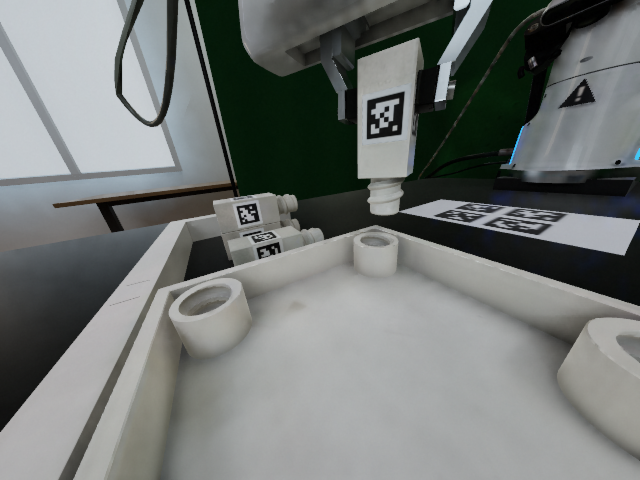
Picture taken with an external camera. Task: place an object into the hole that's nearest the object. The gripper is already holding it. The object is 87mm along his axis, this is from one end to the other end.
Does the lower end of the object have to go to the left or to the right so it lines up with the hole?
Left
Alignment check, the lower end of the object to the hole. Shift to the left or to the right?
Left
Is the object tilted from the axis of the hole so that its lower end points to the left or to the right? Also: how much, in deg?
0 deg
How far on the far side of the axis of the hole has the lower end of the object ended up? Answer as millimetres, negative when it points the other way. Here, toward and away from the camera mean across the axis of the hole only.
8.2
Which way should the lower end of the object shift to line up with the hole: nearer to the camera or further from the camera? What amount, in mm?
Nearer, 8.2 mm
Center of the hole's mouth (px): (376, 239)
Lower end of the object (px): (384, 212)
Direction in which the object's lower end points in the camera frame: [0.08, 0.92, 0.38]
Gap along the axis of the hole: 18.9 mm
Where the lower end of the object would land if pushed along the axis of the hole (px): (383, 236)
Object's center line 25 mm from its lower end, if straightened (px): (385, 176)
